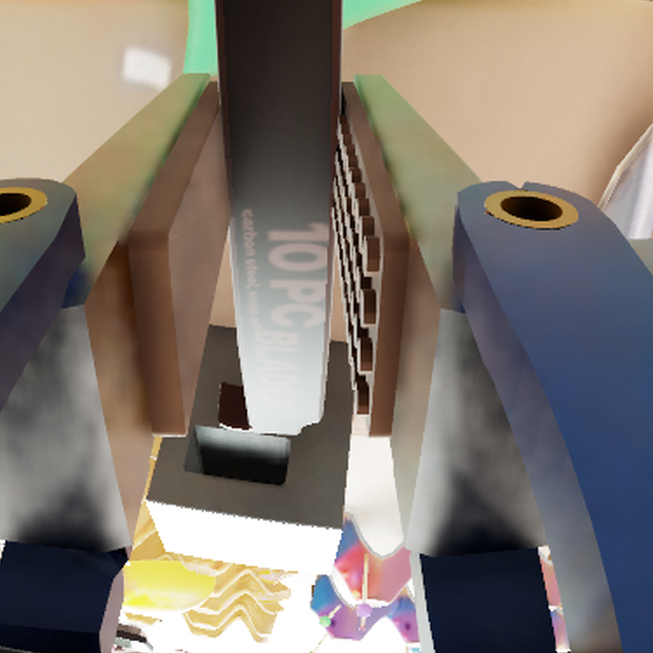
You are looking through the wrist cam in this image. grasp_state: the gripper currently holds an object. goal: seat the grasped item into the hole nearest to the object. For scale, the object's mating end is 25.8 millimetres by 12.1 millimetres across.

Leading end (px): (271, 414)
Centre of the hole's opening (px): (237, 455)
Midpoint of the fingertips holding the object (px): (280, 149)
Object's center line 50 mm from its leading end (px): (267, 317)
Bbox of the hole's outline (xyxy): [182, 424, 292, 486]
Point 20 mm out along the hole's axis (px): (234, 422)
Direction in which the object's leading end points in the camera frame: [-0.02, 0.66, 0.75]
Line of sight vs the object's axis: 23 degrees
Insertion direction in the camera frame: [-0.04, 0.75, 0.67]
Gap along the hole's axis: 23.9 mm
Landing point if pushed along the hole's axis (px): (271, 454)
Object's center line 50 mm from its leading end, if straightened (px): (272, 293)
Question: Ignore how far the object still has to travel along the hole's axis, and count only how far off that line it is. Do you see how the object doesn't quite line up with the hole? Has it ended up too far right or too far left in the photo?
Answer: It's ended up too far right.
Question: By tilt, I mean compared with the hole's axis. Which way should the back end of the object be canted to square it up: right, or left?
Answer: It should be canted right.
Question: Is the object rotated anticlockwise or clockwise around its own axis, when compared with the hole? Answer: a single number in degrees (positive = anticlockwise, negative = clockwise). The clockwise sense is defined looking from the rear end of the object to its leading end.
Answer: 7
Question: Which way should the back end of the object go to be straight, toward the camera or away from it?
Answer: Away from the camera, by 7°.
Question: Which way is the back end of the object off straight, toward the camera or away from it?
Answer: Toward the camera, by 7°.
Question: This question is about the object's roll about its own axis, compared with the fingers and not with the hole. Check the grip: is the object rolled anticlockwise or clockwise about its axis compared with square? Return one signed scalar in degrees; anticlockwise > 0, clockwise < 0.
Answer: -1
